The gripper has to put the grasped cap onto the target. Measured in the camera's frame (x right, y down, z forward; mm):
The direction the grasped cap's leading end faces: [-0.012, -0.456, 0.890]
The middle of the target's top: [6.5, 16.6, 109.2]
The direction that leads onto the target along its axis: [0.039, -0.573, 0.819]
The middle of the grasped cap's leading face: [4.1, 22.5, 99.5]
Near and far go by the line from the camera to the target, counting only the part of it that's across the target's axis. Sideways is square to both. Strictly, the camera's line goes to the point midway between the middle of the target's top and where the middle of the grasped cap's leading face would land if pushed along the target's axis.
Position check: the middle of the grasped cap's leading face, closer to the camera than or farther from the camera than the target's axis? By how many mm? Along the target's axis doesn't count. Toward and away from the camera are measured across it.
1 mm closer
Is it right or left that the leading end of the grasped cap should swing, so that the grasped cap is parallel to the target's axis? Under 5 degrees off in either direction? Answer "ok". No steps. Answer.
ok
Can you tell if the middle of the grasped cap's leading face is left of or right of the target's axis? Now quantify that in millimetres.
2 mm left
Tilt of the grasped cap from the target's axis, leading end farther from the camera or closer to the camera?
Farther
